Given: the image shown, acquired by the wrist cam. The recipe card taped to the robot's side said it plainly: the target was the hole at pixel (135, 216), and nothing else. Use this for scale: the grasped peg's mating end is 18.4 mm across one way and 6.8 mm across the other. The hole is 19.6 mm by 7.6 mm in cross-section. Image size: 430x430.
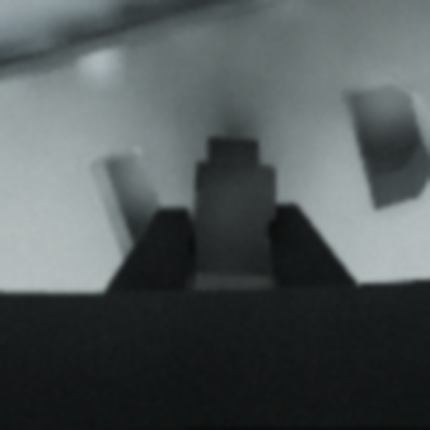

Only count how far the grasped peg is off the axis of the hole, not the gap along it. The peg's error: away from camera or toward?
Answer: Toward the camera.
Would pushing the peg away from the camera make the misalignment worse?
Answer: No
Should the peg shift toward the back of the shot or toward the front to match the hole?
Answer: Toward the back
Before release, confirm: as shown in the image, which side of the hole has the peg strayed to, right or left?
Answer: Right
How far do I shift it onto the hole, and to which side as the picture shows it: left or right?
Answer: 12.6 mm to the left
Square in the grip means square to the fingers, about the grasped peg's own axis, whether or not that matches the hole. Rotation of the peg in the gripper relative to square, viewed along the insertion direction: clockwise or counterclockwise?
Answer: Clockwise
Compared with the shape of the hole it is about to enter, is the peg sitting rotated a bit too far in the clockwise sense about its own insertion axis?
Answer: Yes
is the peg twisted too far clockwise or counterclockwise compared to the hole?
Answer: clockwise
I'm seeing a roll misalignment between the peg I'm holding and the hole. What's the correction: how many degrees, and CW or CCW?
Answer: 21° CCW
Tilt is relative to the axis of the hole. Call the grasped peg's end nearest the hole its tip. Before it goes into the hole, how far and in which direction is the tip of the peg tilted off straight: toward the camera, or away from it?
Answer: 7° toward the camera
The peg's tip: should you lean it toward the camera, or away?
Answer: away
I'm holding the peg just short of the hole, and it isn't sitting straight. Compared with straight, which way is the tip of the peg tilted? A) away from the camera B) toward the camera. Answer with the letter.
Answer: B
